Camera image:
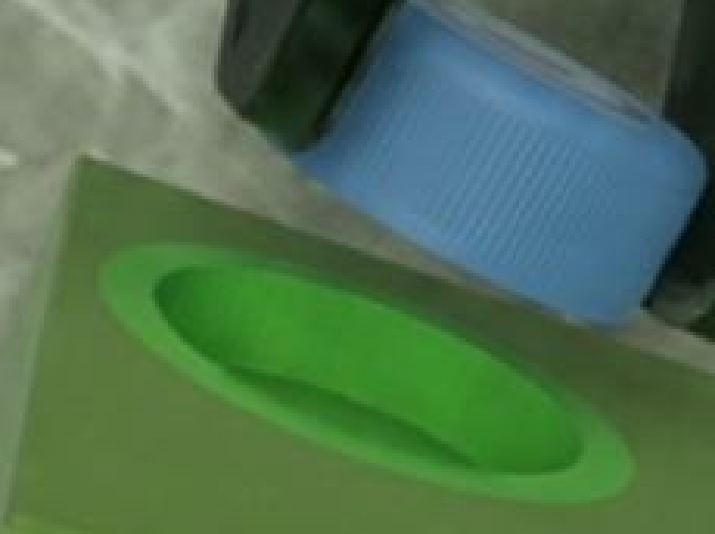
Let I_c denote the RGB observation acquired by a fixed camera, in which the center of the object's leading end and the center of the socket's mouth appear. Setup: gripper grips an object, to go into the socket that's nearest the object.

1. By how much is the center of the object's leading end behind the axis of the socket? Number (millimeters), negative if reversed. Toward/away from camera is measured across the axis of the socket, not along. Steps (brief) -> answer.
Leading end at (444, 214), socket at (374, 365)
Gap along the axis ≈ 11.4 mm
Pushed straight in, it lands at (389, 346)
Its miss has a component of 24.0 px away from the viewer
Scale that way ≈ 3.72 px/mm
Offset = 24.0 / 3.72 = 6.5 mm
So: 6.5
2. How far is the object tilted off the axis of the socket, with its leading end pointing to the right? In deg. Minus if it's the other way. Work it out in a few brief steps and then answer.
Leading end at (444, 214)
10 mm back along its center line: (506, 101)
If it were straight, that would be at (492, 95)
The difference has a component of 15.1 px to the right
At about 13.23 px/mm, that's 15.1 / 13.23 = 1.1 mm
Its rear end leans asin(1.1 / 10) = 6° that way, so its leading end points to the left
So: -6
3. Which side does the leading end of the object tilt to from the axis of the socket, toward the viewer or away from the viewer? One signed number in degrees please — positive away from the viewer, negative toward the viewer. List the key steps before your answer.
If it were straight, the object would be seen about 77° from end-on
It's seen about 81° from end-on
Its rear end leans 81 - 77 = 4° away from the viewer, so its leading end points toward the viewer
So: -4
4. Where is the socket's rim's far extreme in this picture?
(397, 310)
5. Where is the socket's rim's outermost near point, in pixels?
(346, 432)
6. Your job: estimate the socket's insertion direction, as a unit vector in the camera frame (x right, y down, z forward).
[-0.40, 0.90, 0.19]
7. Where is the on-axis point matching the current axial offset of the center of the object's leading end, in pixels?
(430, 229)
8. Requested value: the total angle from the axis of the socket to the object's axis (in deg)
7
